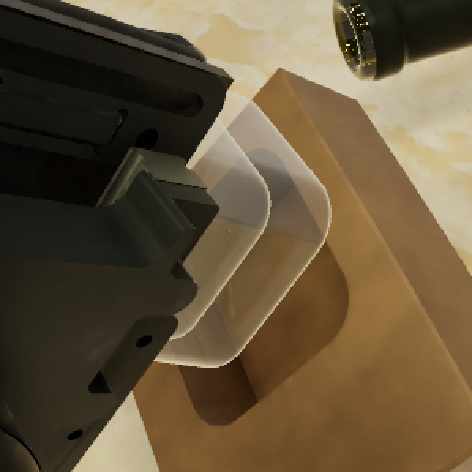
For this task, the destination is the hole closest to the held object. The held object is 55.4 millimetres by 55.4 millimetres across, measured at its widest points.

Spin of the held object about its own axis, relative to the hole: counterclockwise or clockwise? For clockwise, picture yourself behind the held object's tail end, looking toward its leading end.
counterclockwise

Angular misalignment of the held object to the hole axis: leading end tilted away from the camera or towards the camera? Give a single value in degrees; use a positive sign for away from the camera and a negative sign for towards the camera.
-4

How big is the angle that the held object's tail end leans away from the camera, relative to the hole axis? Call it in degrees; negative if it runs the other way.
4

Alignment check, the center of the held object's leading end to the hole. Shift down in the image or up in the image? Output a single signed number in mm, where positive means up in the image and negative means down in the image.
-13.9

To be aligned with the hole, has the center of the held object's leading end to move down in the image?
yes

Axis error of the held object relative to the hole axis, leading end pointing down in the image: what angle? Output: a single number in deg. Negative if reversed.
2

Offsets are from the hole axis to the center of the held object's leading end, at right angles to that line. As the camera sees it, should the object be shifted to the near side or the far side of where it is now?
the far side

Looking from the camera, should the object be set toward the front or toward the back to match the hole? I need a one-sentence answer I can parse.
It should be set toward the back.

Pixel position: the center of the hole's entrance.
(237, 287)

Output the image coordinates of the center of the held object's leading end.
(237, 232)

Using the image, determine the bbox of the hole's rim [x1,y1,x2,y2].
[140, 130, 364, 443]

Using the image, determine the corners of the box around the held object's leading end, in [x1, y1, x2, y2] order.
[151, 94, 349, 379]

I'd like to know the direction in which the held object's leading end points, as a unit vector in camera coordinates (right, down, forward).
[0.80, 0.25, 0.54]

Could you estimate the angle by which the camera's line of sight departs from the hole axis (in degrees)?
46

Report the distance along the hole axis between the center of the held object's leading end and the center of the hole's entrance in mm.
5.3 mm

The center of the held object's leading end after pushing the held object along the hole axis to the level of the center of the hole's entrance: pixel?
(251, 235)

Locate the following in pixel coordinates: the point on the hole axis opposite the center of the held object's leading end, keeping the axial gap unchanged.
(222, 285)

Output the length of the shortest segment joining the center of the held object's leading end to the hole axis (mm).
14.0
